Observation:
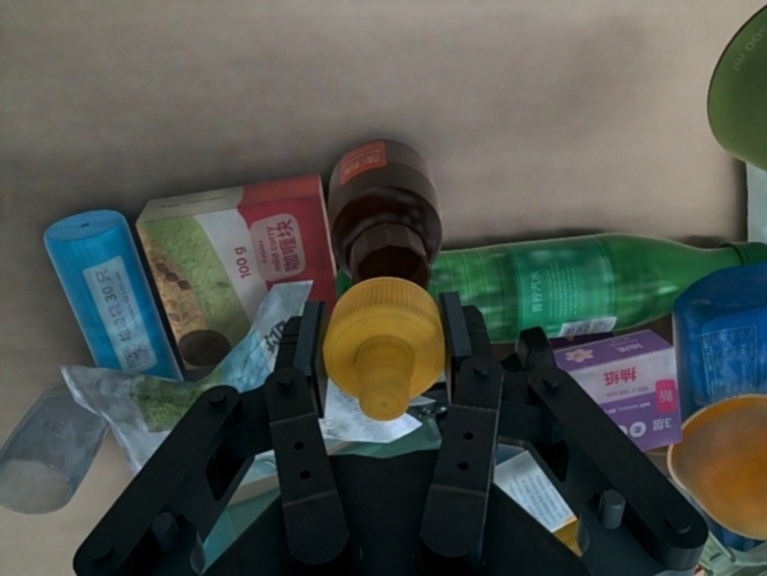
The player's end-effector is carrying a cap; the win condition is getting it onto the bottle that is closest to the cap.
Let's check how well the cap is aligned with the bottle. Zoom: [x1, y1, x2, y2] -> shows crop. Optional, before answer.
[160, 150, 510, 500]
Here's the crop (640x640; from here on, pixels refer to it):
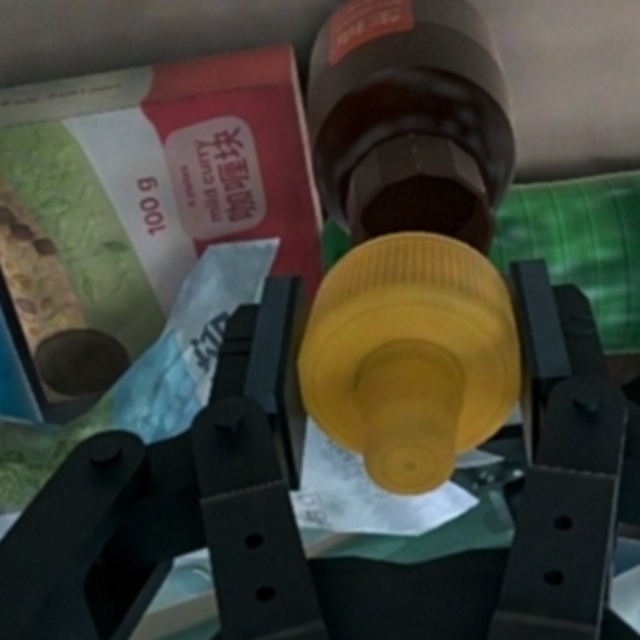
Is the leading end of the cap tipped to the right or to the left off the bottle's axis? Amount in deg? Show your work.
Leading end at [412, 313]
30 mm back along its center line: [415, 414]
If it were straight, that would be at [429, 412]
The difference has a component of 13.6 px to the left
At about 5.8 px/mm, that's 13.6 / 5.8 = 2.3 mm
Its rear end leans asin(2.3 / 30) = 4° that way, so its leading end points to the right
So: Right, 4 deg
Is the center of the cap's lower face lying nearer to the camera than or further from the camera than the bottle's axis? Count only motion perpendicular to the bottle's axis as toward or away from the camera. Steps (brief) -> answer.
Leading end at [412, 313], bottle at [423, 233]
Gap along the axis ≈ 49.6 mm
Pushed straight on, it lands at [392, 193]
Its miss has a component of 45.7 px nearer to the camera
Scale that way ≈ 3.67 px/mm
Offset = 45.7 / 3.67 = 12.5 mm
So: Nearer
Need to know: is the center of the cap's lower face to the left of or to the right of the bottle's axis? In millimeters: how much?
Left, 5.6 mm
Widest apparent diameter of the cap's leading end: 196 px
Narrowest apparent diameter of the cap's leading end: 160 px
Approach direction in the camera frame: [-0.09, -0.52, 0.85]
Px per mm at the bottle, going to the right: 4.2
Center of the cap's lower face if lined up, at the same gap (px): [449, 358]
